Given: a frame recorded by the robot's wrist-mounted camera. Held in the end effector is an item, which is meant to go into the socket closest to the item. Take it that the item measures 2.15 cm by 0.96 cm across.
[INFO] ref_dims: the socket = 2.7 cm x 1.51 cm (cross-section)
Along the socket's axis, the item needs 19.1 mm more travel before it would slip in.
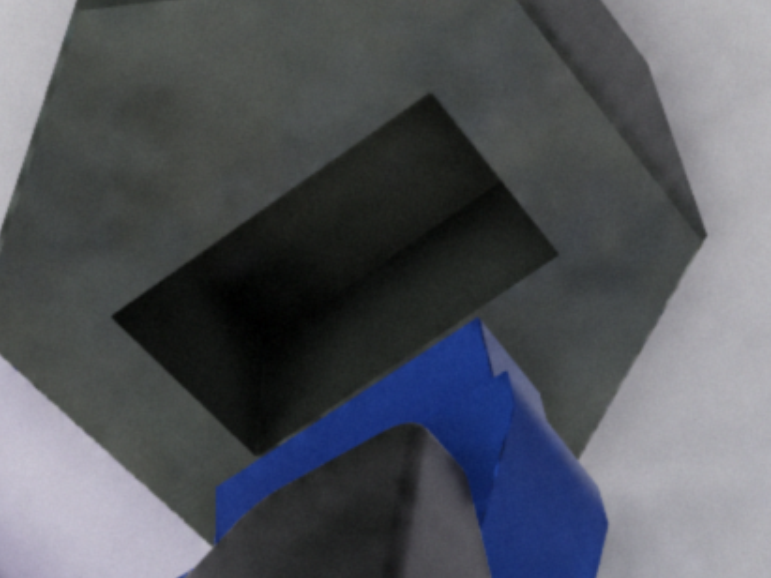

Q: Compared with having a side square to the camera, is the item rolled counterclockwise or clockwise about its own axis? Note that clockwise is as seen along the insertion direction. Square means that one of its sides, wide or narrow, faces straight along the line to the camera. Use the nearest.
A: counterclockwise
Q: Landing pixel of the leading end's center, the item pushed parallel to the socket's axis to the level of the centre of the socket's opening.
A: (375, 272)
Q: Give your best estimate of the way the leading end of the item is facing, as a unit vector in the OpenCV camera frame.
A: [-0.12, -0.52, 0.85]
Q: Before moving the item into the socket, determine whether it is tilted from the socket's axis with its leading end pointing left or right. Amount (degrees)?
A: left, 3 deg
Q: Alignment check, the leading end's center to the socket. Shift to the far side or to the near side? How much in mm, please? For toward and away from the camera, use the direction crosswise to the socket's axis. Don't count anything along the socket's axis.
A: far side, 1.1 mm
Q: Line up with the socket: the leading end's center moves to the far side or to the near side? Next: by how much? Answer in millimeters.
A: far side, 1.1 mm
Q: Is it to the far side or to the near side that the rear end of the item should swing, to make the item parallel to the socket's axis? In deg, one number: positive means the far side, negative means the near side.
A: +2
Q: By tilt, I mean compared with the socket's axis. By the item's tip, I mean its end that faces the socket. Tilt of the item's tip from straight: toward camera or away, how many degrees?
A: Away, 2°
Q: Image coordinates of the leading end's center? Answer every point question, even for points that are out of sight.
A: (377, 441)
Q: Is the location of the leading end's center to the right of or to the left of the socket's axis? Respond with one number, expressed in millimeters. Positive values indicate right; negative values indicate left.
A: +2.5
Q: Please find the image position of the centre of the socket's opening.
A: (337, 285)
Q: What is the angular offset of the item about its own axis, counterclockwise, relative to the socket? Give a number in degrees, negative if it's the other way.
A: -2
